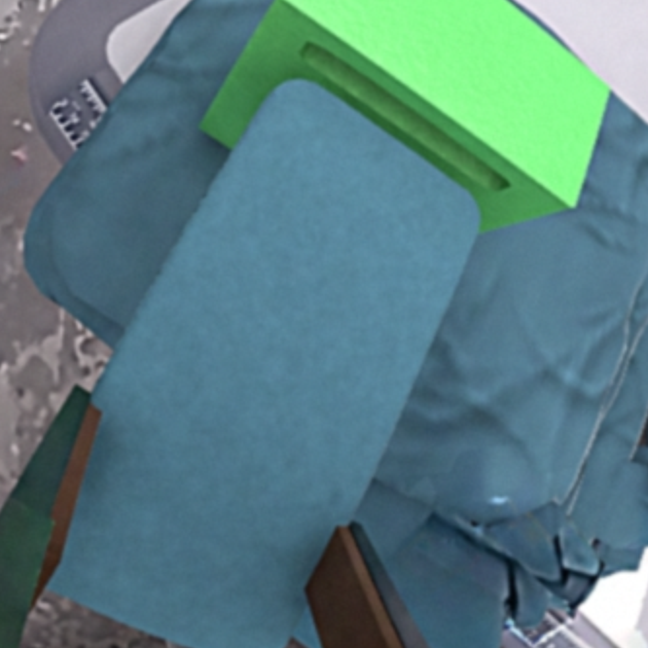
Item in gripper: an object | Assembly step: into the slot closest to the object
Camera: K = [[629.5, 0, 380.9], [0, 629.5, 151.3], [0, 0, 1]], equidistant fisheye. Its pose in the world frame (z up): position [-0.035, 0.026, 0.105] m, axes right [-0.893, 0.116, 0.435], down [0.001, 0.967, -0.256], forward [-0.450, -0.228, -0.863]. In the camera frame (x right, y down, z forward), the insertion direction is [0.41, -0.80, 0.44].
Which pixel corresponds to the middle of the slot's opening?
(409, 120)
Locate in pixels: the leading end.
(388, 143)
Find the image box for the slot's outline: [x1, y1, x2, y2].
[299, 41, 510, 191]
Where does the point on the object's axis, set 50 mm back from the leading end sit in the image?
(287, 339)
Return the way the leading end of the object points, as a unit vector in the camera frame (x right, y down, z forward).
[0.41, -0.80, 0.45]
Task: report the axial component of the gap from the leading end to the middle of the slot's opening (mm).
6.5 mm
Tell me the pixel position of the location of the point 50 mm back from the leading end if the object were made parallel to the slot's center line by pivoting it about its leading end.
(287, 339)
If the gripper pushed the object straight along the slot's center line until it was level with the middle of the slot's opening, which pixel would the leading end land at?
(399, 121)
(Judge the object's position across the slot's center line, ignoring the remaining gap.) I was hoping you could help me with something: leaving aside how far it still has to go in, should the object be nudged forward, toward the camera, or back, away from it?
forward
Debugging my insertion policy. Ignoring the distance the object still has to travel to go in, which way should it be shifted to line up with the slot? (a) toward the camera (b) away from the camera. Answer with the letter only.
a
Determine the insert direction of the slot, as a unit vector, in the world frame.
[-0.57, -0.82, 0.00]
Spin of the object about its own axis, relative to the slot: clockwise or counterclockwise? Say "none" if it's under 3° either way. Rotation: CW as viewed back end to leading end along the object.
none
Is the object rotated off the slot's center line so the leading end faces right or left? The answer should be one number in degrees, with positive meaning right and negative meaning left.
0.0
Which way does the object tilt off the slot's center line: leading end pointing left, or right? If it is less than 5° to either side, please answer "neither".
neither
